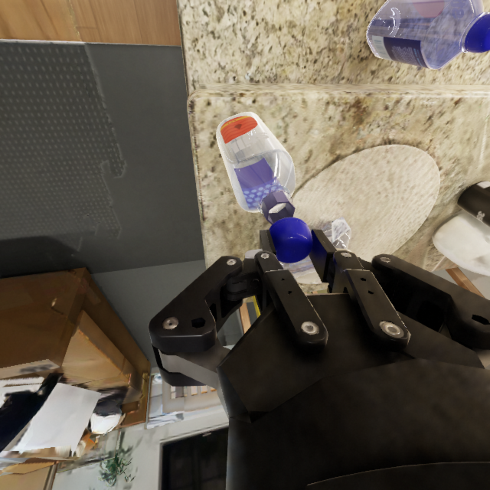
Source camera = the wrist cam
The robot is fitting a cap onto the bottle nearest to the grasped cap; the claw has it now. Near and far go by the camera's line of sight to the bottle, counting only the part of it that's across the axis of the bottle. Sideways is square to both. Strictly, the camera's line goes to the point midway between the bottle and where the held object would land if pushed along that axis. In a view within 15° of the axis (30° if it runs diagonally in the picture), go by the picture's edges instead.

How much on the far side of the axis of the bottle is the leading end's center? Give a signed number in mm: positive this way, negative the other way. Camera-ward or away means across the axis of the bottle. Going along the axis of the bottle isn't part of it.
-5.8

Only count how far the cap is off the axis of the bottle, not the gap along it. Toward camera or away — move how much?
5.8 mm away from the camera.
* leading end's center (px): (287,232)
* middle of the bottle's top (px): (280,214)
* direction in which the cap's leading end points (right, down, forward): [-0.01, -0.71, 0.71]
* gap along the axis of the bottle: 28.2 mm
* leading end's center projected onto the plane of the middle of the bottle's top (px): (276,210)
